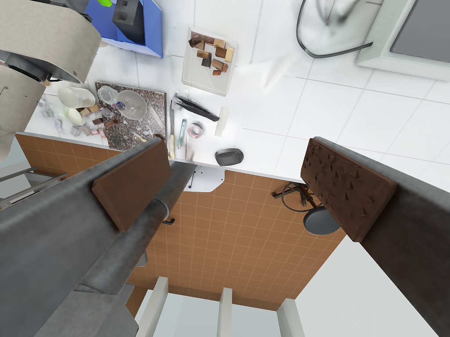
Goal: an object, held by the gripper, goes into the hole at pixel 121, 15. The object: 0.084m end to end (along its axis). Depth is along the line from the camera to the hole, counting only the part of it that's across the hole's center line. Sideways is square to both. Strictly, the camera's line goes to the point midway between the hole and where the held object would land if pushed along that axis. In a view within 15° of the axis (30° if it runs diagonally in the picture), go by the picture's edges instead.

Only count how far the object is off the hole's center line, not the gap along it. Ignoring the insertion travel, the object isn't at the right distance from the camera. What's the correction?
Bring it closer to the camera.

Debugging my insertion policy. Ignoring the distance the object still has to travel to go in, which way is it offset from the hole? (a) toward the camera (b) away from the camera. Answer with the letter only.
b

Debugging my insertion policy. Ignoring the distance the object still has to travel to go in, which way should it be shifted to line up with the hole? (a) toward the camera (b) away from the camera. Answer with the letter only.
a

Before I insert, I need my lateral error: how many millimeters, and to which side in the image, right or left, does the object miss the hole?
7.5 mm, left

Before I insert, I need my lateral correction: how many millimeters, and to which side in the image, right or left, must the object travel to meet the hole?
7.5 mm, right
